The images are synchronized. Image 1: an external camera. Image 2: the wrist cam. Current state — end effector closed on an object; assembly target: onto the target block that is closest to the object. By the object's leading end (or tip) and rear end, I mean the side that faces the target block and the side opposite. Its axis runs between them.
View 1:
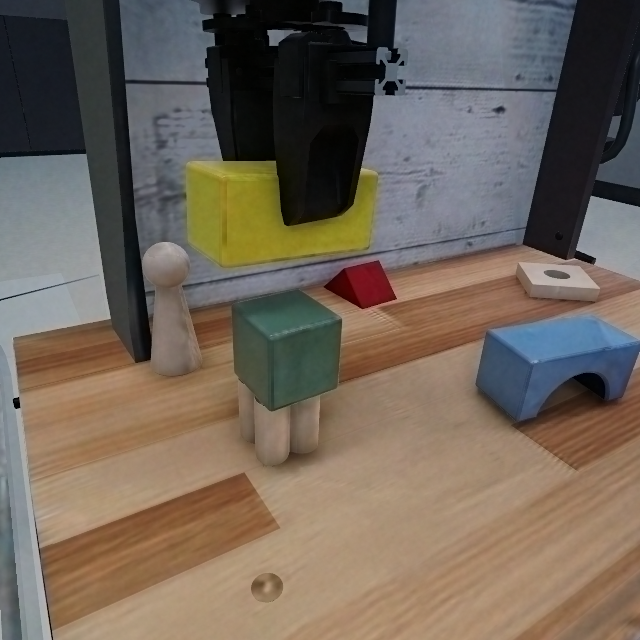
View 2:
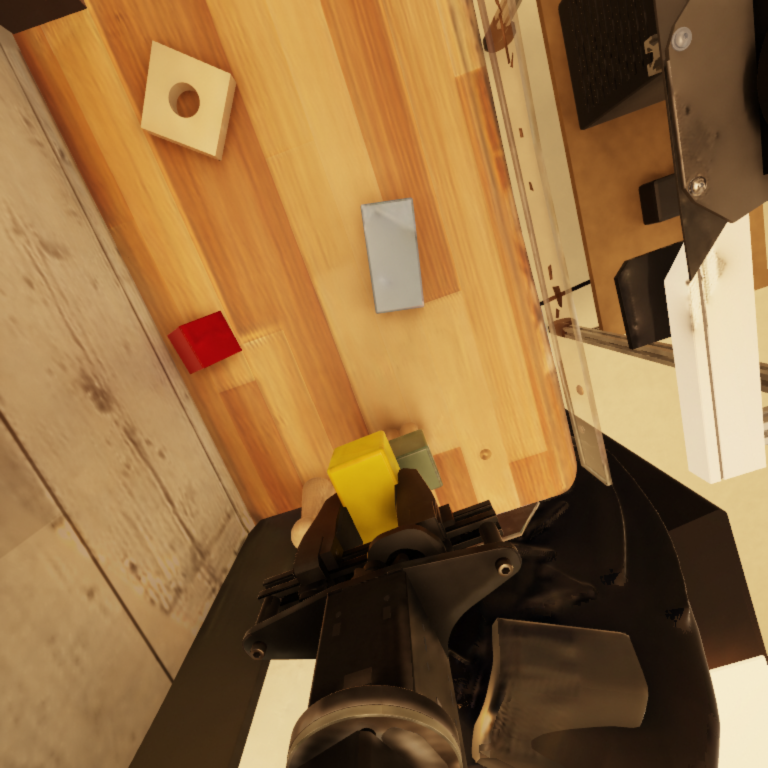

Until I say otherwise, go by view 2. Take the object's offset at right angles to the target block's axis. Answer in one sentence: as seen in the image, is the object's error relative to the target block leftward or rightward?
Its error is leftward.
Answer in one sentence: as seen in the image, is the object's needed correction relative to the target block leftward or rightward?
Its needed correction is rightward.
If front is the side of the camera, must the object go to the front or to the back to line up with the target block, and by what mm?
To the back, 4 mm.
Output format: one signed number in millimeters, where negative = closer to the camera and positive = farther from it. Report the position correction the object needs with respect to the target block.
4
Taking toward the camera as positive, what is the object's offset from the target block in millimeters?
4 mm
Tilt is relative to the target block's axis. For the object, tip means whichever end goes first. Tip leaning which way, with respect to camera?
Away from the camera.
